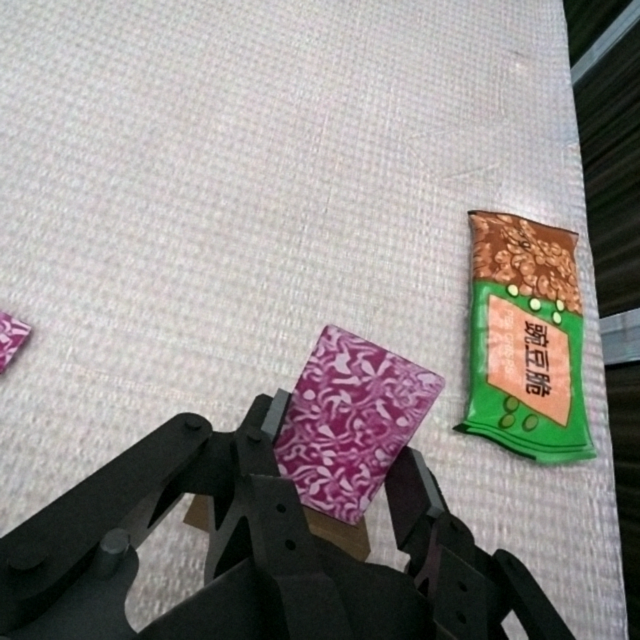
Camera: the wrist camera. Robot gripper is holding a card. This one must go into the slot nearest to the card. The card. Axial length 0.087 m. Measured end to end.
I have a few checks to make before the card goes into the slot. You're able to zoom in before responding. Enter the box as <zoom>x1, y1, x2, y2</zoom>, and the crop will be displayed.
<zoom>160, 300, 460, 600</zoom>
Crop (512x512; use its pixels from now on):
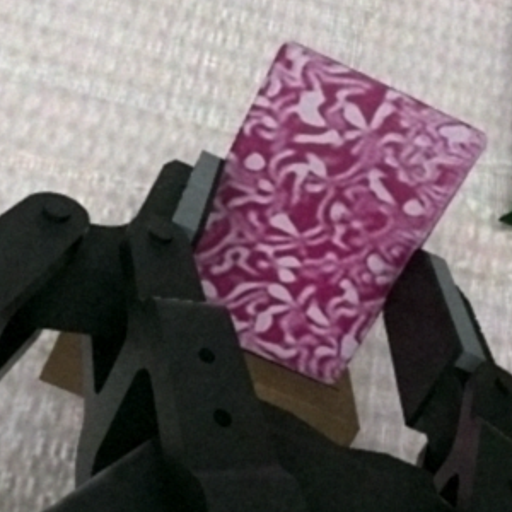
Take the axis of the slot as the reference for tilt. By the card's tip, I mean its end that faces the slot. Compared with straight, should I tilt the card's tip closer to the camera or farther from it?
Closer to the camera.
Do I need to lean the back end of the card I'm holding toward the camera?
No.
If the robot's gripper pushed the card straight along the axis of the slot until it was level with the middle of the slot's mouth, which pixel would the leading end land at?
[238, 355]
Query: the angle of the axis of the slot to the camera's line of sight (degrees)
55.1°
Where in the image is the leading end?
[242, 348]
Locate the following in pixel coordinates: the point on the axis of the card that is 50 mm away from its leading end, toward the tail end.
[322, 206]
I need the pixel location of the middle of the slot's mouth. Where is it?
[229, 342]
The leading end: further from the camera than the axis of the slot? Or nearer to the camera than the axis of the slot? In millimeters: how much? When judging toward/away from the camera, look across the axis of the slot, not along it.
nearer, 2.7 mm
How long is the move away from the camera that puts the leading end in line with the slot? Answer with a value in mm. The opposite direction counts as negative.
+2.7
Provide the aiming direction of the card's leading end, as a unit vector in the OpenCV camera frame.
[-0.43, 0.87, 0.24]
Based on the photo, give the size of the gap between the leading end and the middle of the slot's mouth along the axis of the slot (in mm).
2.5 mm
